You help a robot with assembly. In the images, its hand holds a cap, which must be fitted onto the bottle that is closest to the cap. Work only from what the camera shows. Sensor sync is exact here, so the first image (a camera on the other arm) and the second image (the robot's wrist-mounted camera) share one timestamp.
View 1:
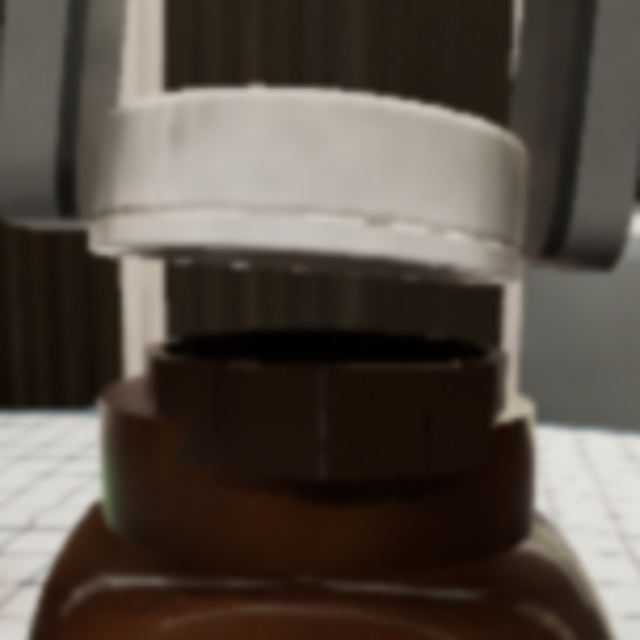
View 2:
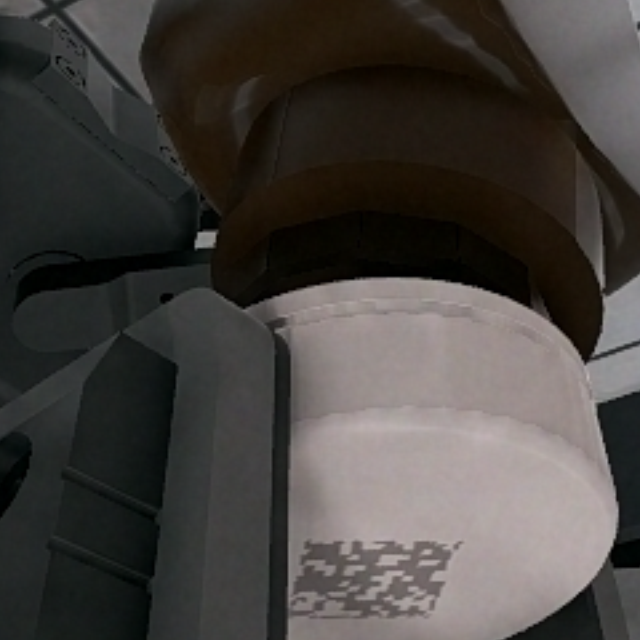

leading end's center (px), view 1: [304, 262]
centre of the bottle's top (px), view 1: [326, 345]
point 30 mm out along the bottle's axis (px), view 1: [330, 25]
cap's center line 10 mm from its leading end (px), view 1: [313, 157]
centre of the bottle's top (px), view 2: [378, 370]
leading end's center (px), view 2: [372, 425]
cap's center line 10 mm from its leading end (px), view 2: [380, 533]
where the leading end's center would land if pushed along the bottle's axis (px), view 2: [375, 354]
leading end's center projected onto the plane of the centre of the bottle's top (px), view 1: [303, 343]
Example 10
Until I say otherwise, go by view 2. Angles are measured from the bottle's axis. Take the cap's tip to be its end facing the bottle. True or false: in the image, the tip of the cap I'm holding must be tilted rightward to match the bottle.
True
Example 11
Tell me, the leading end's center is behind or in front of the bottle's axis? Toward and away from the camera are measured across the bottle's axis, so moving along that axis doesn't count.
in front
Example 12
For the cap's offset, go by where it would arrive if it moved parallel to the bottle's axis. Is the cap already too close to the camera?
Yes
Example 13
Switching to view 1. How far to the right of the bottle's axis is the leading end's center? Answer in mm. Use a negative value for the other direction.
-2.0
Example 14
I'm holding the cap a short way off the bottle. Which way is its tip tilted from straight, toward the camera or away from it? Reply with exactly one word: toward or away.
toward
